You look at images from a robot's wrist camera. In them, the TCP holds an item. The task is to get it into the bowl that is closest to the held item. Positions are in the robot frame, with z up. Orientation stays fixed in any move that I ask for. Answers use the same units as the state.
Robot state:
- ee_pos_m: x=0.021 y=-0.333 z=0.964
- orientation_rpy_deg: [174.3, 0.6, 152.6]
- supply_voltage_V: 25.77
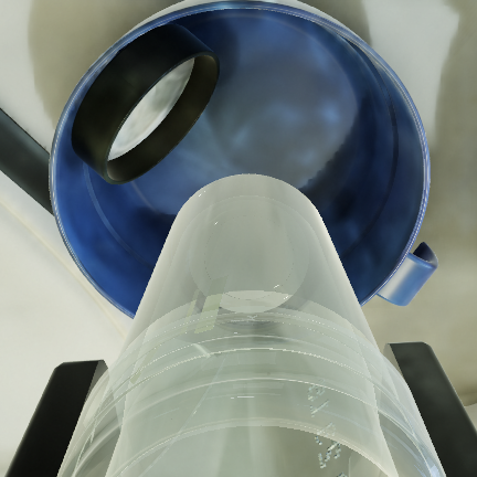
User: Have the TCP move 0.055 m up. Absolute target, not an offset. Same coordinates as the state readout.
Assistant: x=0.021 y=-0.333 z=1.019
